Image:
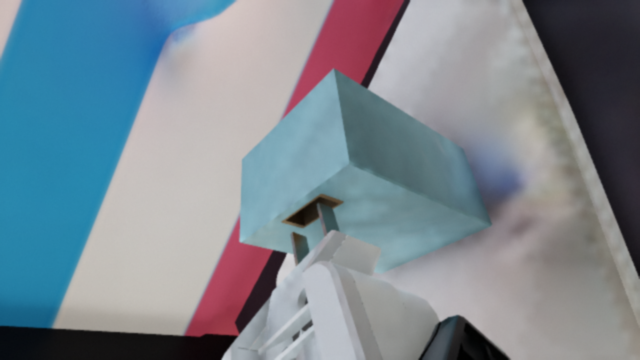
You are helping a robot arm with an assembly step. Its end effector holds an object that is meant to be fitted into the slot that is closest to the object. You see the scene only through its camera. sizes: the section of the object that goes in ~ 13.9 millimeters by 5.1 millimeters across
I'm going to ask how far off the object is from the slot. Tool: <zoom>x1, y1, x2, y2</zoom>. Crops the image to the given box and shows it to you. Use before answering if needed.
<zoom>230, 110, 480, 360</zoom>
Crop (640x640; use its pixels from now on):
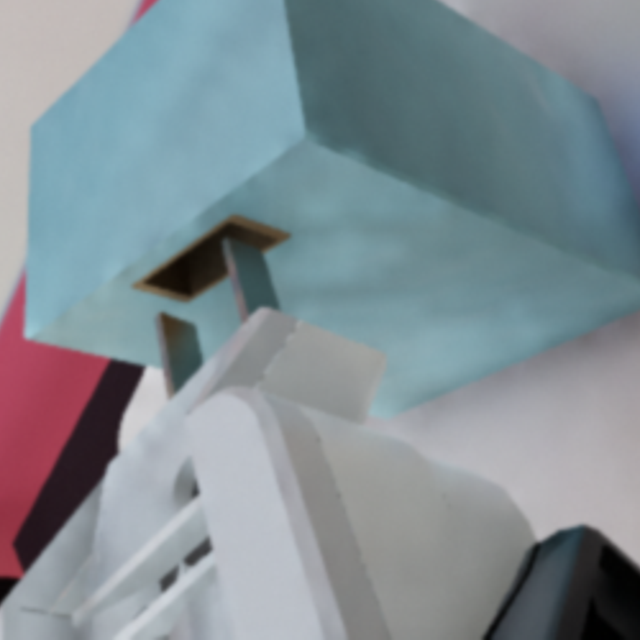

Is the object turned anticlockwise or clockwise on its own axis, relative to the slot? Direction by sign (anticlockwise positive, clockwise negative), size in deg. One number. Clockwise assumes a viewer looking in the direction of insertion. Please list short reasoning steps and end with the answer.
Across its leading end, its midline runs from [171, 324] to [245, 242]
Matched to the slot, that would run from [171, 324] to [245, 242]
So it's rolled about 0°
Final answer: 0

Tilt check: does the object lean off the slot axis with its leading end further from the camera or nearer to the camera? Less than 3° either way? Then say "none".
further

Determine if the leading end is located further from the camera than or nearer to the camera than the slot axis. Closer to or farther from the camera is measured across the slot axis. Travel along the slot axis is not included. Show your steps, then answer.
Leading end at [207, 284], slot at [208, 261]
Gap along the axis ≈ 4.1 mm
Pushed straight in, it lands at [204, 251]
Its miss has a component of 10.2 px nearer to the camera
Scale that way ≈ 4.27 px/mm
Offset = 10.2 / 4.27 = 2.4 mm
Final answer: nearer

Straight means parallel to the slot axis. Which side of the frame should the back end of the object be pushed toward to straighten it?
Left

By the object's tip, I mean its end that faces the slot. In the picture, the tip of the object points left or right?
left

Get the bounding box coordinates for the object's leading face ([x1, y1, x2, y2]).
[153, 234, 263, 330]

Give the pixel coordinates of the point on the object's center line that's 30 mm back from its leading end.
[265, 533]

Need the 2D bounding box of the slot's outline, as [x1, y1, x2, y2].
[141, 221, 279, 297]

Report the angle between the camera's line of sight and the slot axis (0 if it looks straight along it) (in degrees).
62°

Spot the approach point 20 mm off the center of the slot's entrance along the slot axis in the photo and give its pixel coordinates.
[224, 433]

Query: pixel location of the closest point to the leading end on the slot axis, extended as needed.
[211, 294]
